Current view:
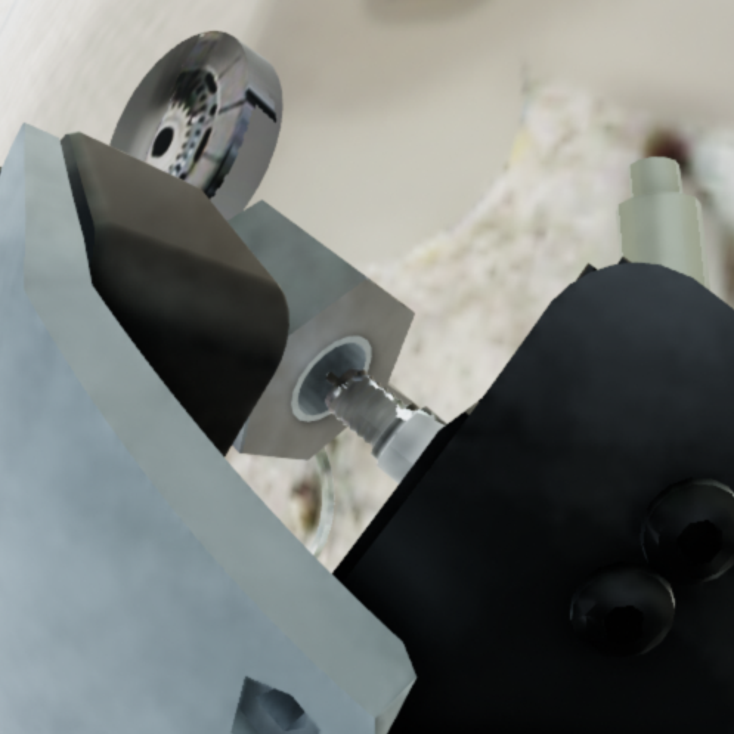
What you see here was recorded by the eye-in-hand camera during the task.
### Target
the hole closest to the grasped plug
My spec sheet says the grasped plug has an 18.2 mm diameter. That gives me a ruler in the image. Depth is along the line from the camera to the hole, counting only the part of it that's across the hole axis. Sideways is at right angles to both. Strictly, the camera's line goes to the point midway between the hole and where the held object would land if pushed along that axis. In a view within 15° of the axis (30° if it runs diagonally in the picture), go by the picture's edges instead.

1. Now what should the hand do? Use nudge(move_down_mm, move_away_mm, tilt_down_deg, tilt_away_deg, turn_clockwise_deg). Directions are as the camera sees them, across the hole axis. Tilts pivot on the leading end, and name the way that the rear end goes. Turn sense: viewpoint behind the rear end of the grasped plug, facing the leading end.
nudge(0.1, 4.4, 2, -14, 0)
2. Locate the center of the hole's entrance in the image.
(333, 380)
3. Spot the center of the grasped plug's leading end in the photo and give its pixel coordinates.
(327, 374)
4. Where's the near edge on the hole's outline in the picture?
(315, 363)
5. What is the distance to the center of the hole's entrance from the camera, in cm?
14.2 cm
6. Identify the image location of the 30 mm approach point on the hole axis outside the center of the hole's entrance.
(419, 456)
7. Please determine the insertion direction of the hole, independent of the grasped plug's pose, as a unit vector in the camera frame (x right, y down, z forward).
[-0.73, -0.55, 0.41]
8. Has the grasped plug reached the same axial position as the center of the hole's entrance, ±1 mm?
yes
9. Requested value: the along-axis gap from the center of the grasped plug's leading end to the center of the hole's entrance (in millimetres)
0.2 mm
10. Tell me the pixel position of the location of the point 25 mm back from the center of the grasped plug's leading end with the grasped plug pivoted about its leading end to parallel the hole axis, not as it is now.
(399, 438)
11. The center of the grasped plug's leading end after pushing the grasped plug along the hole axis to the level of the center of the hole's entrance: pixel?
(326, 373)
